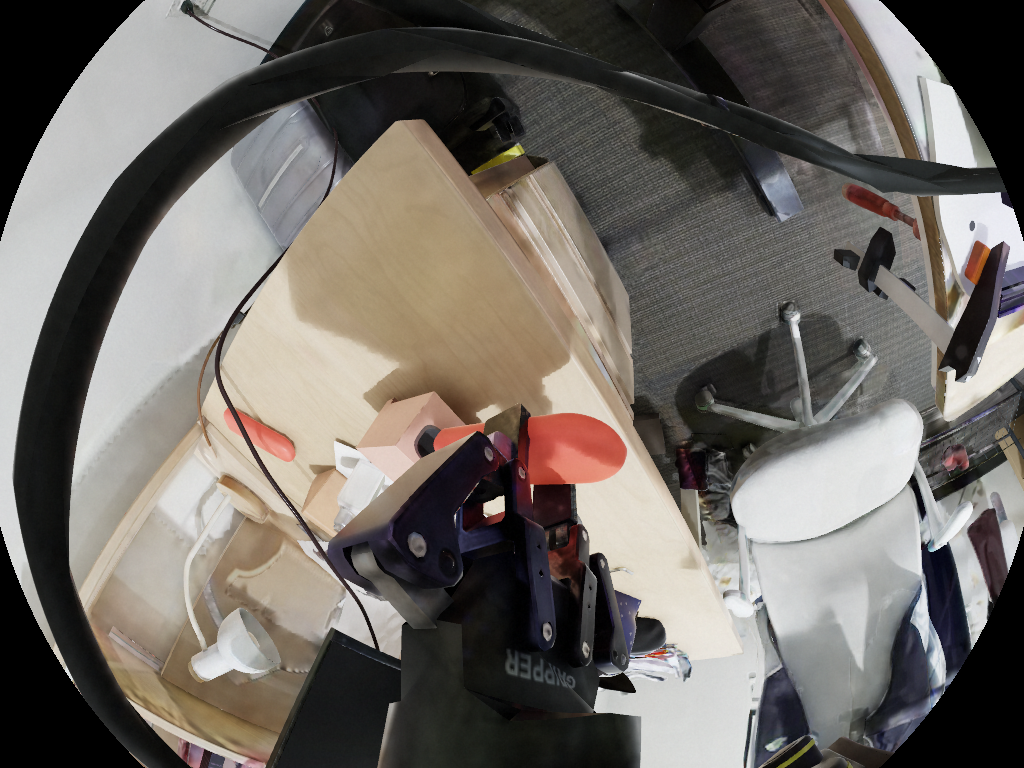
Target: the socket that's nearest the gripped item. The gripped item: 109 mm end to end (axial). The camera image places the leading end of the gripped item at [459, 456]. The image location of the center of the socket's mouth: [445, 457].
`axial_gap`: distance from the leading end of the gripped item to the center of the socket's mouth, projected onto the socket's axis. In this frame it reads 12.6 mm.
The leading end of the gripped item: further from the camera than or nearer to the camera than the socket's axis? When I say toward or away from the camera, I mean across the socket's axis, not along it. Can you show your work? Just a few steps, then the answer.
Leading end at [459, 456], socket at [445, 457]
Gap along the axis ≈ 12.6 mm
Pushed straight in, it lands at [447, 456]
Its miss has a component of 2.4 px further from the camera
Scale that way ≈ 1.3 px/mm
Offset = 2.4 / 1.3 = 1.8 mm
Answer: Further
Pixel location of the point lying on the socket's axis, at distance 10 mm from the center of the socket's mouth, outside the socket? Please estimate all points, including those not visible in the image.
[454, 457]
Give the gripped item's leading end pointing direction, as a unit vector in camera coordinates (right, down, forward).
[-0.70, 0.17, 0.69]
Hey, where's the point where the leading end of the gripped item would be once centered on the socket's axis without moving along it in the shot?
[457, 457]
